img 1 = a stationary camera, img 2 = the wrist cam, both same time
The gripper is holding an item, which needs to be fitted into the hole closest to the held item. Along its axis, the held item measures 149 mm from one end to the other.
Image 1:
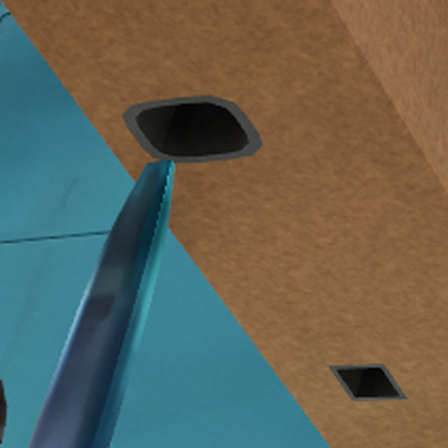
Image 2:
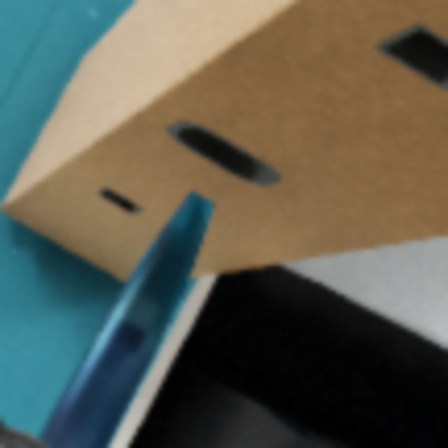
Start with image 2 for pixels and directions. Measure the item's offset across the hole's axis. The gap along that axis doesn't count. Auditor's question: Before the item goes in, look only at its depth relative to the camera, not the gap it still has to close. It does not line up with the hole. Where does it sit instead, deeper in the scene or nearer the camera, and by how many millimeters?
Nearer the camera, 2.8 mm
